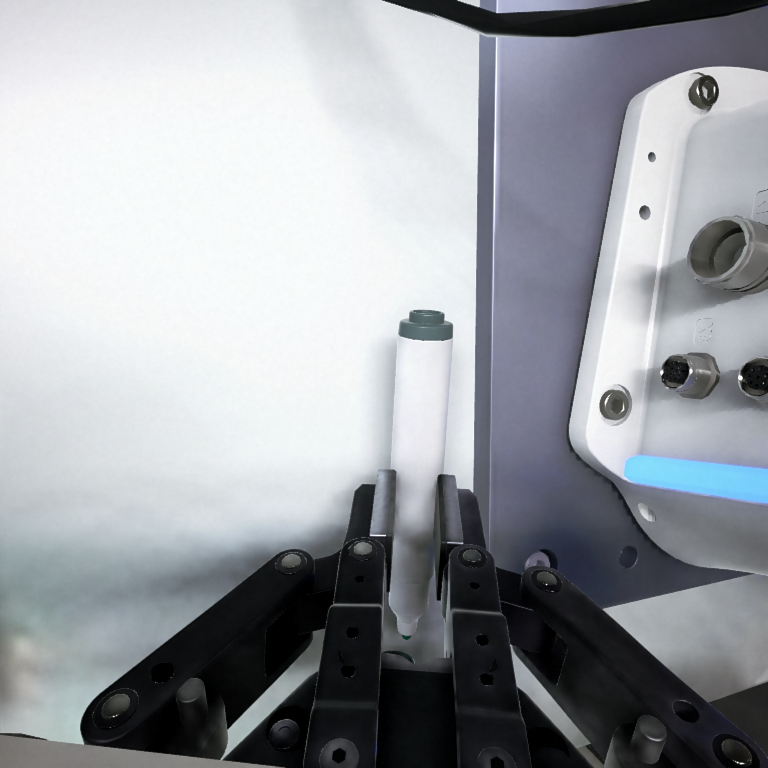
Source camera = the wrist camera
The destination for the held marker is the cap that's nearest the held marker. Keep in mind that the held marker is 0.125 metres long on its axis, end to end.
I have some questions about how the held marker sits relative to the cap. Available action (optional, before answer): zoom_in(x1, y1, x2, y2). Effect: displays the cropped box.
zoom_in(330, 540, 490, 700)
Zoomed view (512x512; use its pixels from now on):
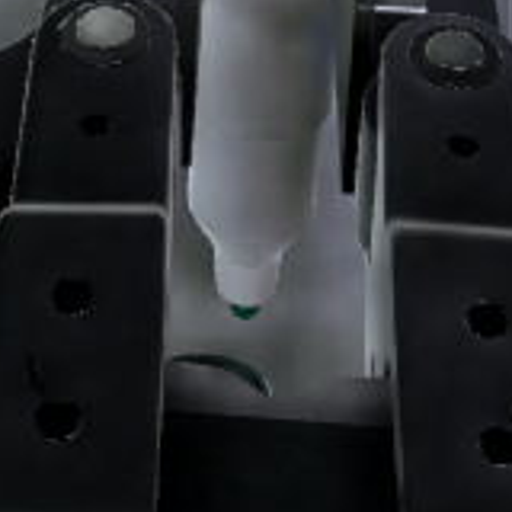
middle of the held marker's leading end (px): [244, 314]
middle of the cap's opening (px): [201, 393]
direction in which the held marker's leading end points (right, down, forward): [-0.04, 0.96, 0.27]
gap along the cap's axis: 9.9 mm
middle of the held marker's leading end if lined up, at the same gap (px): [199, 314]
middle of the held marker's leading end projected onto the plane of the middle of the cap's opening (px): [245, 393]

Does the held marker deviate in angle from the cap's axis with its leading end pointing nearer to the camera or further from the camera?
further

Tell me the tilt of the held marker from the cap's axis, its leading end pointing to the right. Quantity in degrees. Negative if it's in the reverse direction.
-4

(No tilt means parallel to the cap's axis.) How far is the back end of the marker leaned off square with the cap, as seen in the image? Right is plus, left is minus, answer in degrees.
4°
